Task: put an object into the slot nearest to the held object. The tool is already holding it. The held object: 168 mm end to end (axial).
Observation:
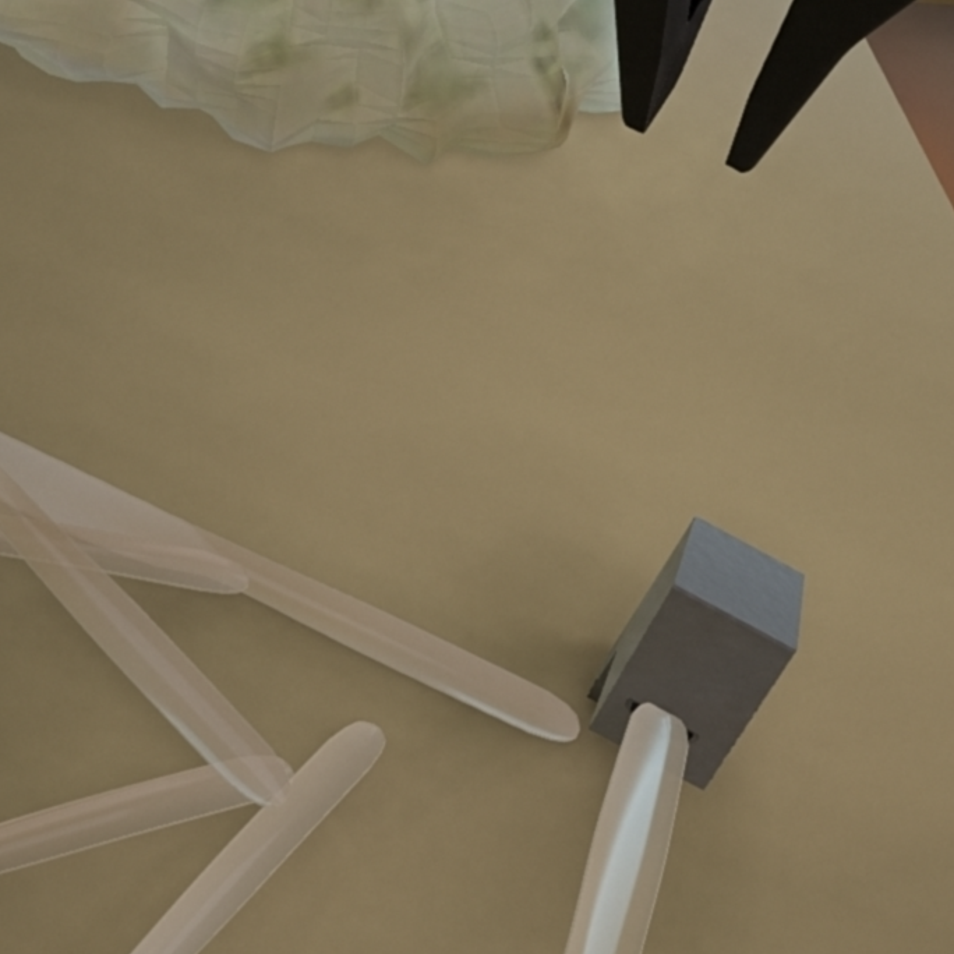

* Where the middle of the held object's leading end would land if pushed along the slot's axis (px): [663, 709]
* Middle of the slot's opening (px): [658, 725]
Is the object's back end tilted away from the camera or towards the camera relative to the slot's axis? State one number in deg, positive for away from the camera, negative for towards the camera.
-2.3
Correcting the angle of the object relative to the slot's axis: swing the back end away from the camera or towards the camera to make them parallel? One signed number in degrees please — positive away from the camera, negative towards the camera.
2.3
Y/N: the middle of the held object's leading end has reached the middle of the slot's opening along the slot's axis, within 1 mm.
Yes
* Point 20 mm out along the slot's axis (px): [643, 779]
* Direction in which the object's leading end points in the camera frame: [0.17, -0.39, 0.91]
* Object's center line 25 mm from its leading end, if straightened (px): [643, 779]
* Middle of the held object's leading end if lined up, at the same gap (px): [658, 727]
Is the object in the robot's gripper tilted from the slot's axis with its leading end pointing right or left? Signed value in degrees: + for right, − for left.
-0.9
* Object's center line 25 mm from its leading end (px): [647, 775]
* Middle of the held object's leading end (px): [662, 711]
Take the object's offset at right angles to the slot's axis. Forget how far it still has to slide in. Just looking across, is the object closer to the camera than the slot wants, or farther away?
closer
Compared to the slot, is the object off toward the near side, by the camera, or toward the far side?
Toward the near side, 3.5 mm.
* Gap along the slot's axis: 0.6 mm
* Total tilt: 2.4°
